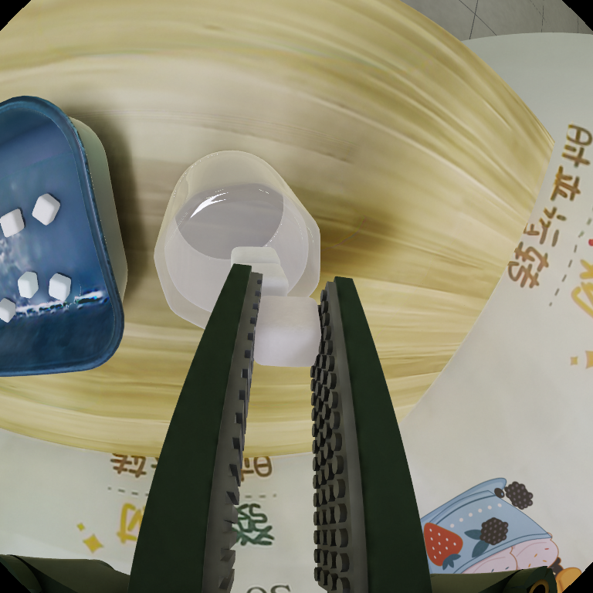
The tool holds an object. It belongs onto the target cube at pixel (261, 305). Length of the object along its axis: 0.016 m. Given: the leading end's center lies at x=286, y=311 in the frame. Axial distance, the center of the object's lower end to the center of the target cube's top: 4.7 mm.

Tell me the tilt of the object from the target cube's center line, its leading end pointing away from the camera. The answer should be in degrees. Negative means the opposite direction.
4.0
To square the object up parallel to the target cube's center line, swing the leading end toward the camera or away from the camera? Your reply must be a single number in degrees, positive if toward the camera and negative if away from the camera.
4.0
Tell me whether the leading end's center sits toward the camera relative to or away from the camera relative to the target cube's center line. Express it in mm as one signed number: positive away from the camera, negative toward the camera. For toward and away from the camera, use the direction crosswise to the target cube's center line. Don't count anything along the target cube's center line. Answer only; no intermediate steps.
1.6
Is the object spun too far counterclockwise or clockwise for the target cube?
Counterclockwise
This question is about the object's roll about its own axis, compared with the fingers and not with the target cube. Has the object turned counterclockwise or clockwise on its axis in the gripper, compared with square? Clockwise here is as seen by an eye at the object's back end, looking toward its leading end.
Counterclockwise
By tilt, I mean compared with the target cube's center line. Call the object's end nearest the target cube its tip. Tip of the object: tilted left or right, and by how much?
Right by 14.1°
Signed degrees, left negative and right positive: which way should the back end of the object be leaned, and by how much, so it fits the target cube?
+14.1°
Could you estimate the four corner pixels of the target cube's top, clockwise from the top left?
x=236, y=282, x=289, y=282, x=283, y=324, x=235, y=326
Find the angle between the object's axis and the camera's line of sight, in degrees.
36.4
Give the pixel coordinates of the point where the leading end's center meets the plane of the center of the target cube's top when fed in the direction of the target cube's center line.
x=283, y=302
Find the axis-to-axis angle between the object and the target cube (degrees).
14.7
